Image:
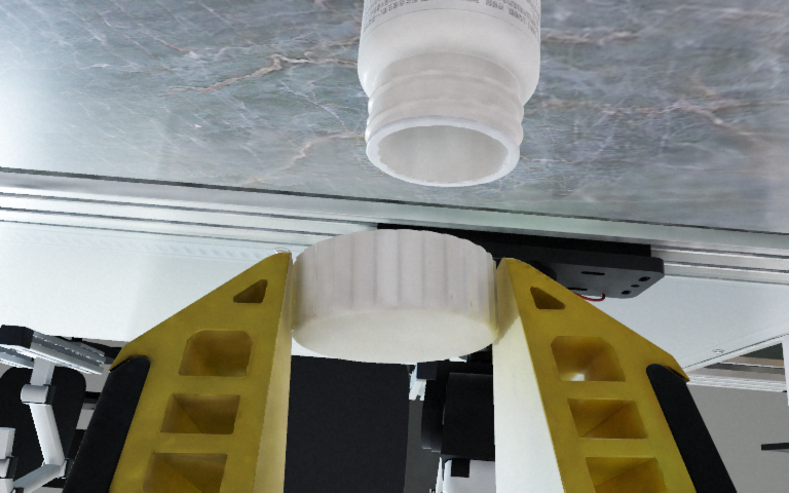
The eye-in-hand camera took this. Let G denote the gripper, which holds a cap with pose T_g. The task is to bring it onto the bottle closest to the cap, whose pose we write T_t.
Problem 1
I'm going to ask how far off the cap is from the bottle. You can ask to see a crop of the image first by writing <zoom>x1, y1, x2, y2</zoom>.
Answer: <zoom>190, 0, 670, 480</zoom>
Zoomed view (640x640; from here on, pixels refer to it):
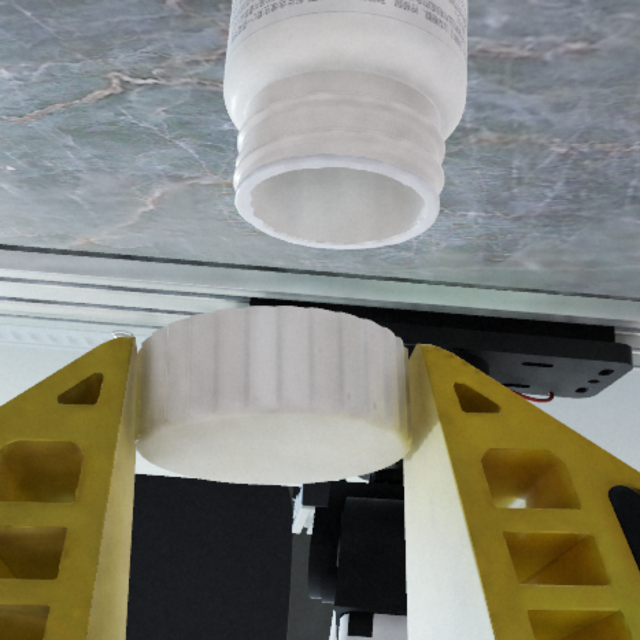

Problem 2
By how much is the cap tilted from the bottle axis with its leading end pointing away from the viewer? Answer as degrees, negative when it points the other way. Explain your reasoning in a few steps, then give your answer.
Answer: Leading end at (273, 360)
10 mm back along its center line: (273, 422)
If it were straight, that would be at (267, 423)
The difference has a component of 1.2 px toward the viewer
At about 1.4 px/mm, that's 1.2 / 1.4 = 0.9 mm
Its rear end leans asin(0.9 / 10) = 5° that way, so its leading end points away from the viewer
=> 5

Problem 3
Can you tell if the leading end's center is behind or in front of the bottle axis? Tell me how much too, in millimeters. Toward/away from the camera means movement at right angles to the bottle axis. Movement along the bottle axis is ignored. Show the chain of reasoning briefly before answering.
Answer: Leading end at (273, 360), bottle at (336, 210)
Gap along the axis ≈ 30.7 mm
Pushed straight on, it lands at (287, 183)
Its miss has a component of 23.6 px toward the viewer
Scale that way ≈ 2.61 px/mm
Offset = 23.6 / 2.61 = 9.0 mm
=> In front, 9.0 mm

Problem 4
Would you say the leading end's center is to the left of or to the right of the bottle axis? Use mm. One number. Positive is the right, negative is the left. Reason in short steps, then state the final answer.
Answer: Leading end at (273, 360), bottle at (336, 210)
Gap along the axis ≈ 30.7 mm
Pushed straight on, it lands at (287, 183)
Its miss has a component of 50.7 px to the left
Scale that way ≈ 5.88 px/mm
Offset = 50.7 / 5.88 = 8.6 mm
=> -8.6

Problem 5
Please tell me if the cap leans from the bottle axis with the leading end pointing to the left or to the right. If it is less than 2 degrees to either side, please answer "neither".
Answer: Left

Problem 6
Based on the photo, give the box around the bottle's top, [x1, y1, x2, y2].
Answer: [234, 159, 439, 250]

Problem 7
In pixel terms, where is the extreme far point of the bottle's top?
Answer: (331, 250)

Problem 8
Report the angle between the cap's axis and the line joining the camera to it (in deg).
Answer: 69 degrees

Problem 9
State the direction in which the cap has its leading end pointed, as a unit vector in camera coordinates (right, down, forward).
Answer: [0.00, -0.92, 0.39]

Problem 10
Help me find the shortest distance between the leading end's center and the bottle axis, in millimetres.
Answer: 12.5 mm
